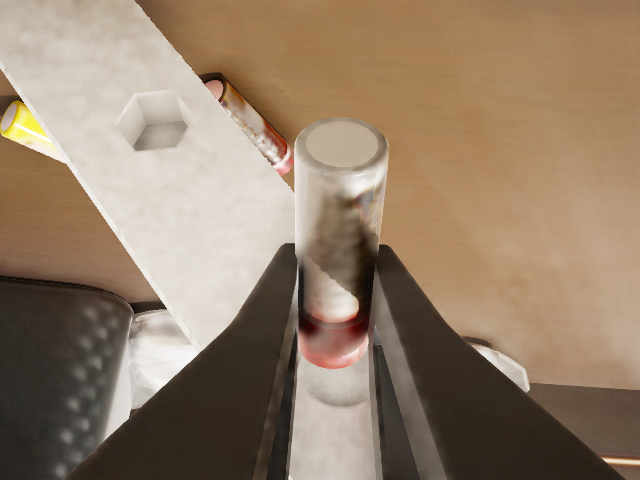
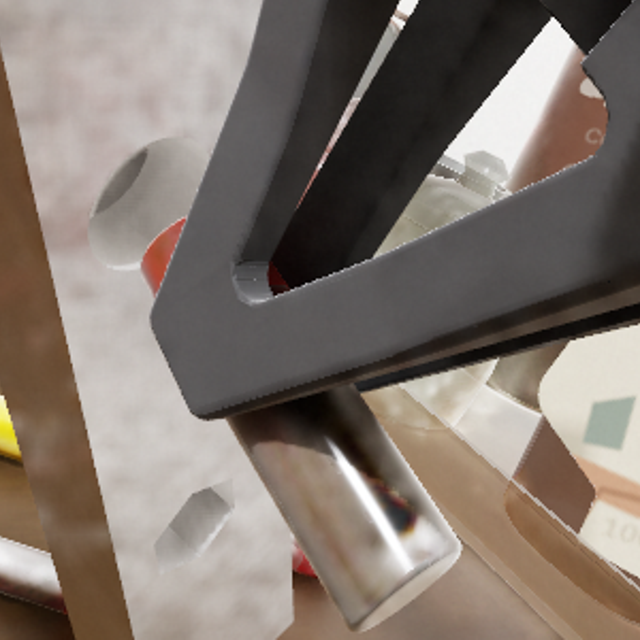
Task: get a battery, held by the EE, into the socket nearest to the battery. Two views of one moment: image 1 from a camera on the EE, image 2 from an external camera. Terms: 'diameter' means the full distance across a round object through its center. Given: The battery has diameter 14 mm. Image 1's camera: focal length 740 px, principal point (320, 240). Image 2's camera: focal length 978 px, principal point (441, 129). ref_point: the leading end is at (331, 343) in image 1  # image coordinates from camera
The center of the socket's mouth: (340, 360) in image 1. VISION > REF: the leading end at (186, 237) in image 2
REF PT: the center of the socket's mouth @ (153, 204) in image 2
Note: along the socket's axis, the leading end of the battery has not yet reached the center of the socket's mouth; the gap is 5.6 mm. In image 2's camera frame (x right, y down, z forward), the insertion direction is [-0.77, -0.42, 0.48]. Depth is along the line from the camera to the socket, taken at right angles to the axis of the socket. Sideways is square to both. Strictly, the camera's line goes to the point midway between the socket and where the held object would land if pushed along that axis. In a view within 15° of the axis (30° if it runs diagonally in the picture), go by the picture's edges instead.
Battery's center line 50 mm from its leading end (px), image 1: (342, 144)
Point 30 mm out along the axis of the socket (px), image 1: (343, 310)
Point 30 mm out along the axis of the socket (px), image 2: (322, 325)
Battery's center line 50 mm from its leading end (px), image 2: (409, 590)
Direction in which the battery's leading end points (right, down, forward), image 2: [-0.58, -0.68, 0.45]
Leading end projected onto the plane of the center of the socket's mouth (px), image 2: (158, 217)
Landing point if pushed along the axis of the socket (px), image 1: (331, 351)

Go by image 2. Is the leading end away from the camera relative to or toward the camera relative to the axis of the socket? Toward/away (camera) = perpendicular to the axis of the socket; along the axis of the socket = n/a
Away

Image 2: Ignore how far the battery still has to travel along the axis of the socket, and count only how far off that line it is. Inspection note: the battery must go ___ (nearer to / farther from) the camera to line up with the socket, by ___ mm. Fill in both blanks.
Nearer to, 2 mm

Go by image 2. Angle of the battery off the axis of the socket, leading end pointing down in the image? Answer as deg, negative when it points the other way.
-18

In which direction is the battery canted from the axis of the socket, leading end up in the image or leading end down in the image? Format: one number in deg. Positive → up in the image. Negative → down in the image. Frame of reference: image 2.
+18
